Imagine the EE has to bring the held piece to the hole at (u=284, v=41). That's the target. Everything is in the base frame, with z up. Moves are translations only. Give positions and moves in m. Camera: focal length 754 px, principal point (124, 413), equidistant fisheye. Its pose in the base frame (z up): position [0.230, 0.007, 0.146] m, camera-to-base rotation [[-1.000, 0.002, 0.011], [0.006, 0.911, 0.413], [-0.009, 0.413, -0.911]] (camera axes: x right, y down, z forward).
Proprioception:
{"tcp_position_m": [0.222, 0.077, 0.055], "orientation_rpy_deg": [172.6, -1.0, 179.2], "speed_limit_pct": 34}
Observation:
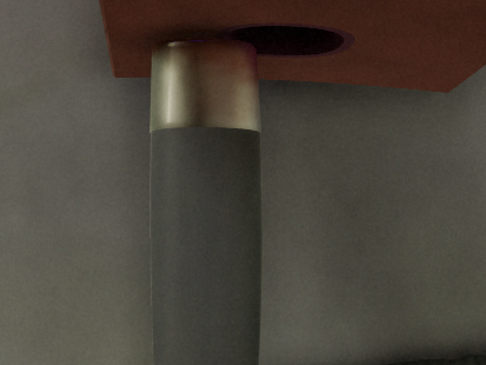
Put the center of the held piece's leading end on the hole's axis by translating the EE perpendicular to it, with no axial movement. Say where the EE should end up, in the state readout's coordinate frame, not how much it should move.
[0.211, 0.077, 0.056]

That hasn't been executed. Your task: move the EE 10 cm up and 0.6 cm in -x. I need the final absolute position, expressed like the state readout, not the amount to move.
[0.216, 0.077, 0.155]

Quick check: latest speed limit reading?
34%
